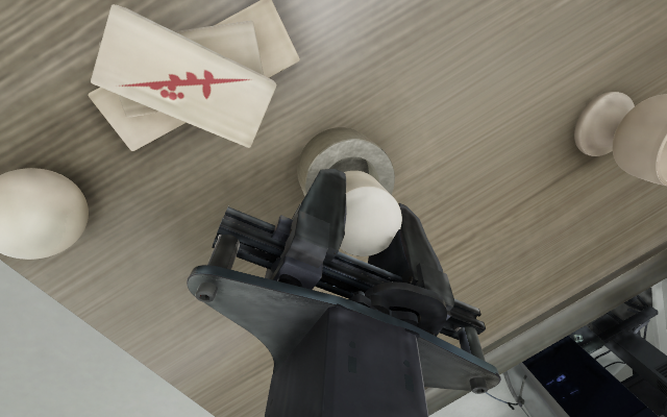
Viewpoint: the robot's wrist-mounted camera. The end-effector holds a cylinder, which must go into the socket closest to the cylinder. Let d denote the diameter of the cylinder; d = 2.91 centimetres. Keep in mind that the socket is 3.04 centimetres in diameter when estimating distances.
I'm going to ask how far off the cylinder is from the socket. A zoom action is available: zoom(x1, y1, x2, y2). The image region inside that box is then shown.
zoom(280, 130, 410, 260)
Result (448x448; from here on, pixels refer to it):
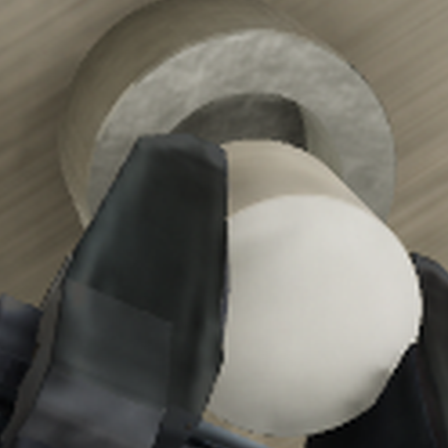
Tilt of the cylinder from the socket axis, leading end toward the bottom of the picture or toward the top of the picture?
Down
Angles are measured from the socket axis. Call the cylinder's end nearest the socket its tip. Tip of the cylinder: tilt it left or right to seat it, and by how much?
Left by 6°
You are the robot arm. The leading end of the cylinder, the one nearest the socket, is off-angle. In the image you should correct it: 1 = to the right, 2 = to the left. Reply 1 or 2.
2
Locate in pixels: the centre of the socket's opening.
(245, 191)
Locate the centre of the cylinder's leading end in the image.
(250, 245)
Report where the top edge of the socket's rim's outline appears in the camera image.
(247, 92)
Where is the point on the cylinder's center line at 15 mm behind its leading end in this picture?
(271, 279)
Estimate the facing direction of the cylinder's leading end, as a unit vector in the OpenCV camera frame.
[-0.13, -0.30, 0.94]
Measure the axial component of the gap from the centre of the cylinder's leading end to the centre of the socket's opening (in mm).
20.3 mm
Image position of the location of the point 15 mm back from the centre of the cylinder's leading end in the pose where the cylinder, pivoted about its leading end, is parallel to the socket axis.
(283, 291)
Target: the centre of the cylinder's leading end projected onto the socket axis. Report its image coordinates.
(285, 243)
